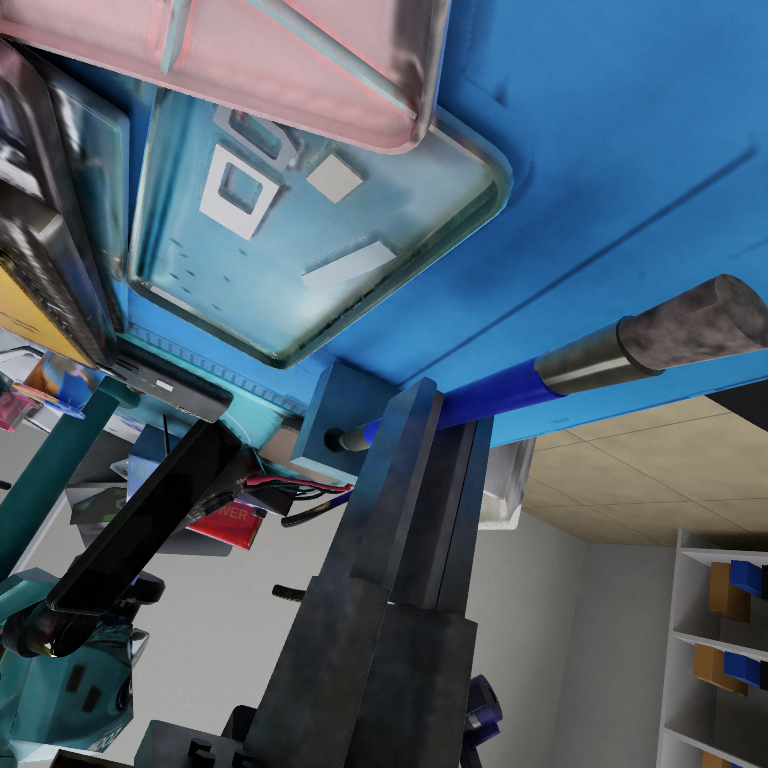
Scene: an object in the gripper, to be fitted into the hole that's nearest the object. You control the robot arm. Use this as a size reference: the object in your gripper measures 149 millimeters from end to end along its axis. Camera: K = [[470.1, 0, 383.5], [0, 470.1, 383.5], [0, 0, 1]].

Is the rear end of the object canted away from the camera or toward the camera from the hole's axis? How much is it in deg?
toward, 1°
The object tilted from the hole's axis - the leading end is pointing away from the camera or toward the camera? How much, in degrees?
away, 1°
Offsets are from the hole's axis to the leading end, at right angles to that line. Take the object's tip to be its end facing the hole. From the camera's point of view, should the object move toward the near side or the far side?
Toward the near side.
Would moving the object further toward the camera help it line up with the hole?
Yes
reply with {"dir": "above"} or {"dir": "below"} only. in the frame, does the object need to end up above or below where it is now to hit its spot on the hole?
{"dir": "above"}
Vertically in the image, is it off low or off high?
Low
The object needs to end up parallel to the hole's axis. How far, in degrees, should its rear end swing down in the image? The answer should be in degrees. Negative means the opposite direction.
-1
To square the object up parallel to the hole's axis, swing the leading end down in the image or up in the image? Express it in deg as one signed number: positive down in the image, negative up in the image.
1
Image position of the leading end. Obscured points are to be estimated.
(348, 442)
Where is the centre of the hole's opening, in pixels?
(336, 440)
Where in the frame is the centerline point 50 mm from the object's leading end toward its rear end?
(403, 424)
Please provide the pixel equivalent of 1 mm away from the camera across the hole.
2.3
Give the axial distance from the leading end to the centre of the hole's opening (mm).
3 mm
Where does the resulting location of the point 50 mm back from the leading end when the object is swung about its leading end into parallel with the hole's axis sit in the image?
(404, 421)
